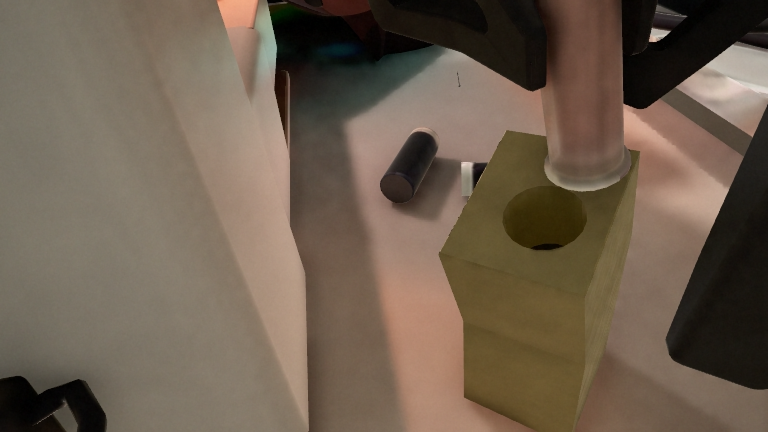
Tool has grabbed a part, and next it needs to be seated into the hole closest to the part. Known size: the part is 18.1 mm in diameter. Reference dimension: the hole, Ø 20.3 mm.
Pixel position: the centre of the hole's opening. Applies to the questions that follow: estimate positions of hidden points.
(543, 216)

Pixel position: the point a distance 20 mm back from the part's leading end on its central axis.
(581, 90)

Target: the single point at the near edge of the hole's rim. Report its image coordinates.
(544, 250)

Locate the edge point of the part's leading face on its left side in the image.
(544, 171)

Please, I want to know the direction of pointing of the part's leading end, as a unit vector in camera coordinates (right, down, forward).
[0.29, 0.72, 0.63]

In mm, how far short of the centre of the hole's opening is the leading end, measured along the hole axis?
15.5 mm

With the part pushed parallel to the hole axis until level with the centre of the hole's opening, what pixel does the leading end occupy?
(587, 208)

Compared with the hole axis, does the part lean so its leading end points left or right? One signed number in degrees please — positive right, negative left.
+2

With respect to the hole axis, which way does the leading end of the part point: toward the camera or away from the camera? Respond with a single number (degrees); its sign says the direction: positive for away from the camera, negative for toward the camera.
-9

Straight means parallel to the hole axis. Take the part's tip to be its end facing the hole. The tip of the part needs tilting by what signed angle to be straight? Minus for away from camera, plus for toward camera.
-9°

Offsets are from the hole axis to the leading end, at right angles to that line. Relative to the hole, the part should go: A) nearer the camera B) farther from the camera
A

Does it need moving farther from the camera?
No.
